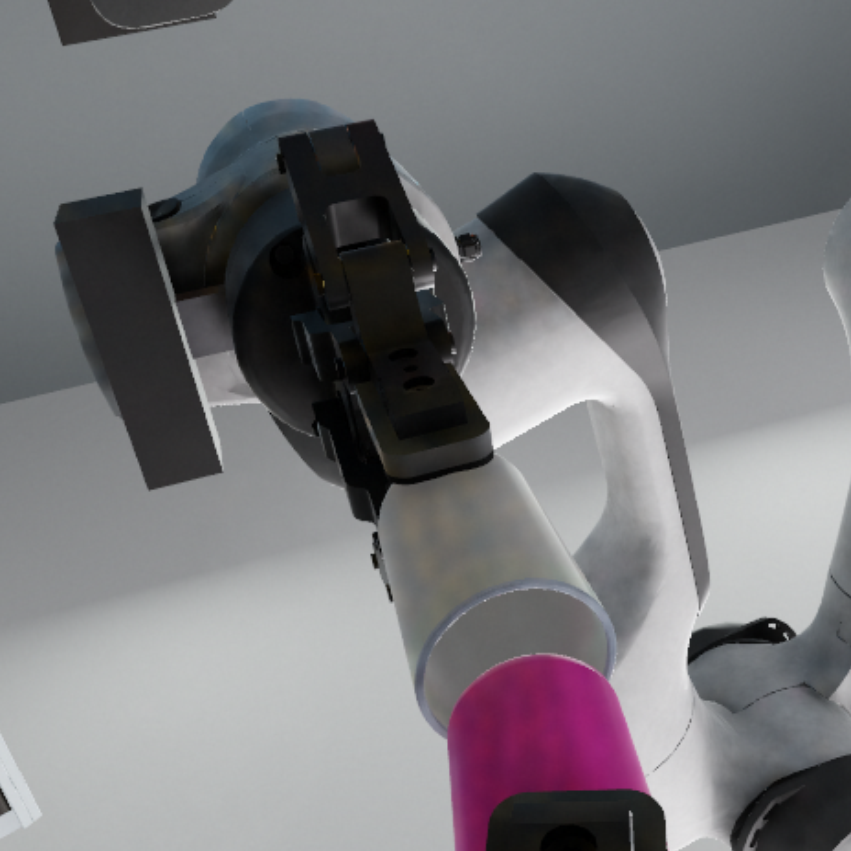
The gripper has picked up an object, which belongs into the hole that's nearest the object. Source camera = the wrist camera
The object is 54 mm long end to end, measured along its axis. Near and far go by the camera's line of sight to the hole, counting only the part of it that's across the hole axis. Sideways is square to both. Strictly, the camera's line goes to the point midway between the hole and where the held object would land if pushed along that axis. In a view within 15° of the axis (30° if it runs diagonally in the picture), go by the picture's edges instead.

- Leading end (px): [531, 711]
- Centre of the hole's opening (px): [518, 671]
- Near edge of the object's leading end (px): [504, 655]
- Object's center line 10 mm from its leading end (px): [542, 752]
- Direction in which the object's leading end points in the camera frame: [-0.15, -0.51, 0.85]
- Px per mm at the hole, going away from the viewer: 4.5
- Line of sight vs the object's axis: 42.9°
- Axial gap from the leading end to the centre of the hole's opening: 3 mm
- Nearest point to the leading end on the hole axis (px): [524, 682]
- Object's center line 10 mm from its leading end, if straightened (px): [549, 750]
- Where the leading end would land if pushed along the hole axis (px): [525, 699]
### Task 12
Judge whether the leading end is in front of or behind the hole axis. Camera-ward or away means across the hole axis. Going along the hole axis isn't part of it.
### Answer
Behind
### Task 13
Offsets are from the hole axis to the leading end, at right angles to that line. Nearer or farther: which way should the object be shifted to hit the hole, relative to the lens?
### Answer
Nearer
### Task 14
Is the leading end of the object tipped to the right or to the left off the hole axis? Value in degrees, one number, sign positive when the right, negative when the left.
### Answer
6.7
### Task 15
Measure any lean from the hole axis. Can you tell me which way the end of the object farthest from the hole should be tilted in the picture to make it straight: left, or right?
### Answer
Right
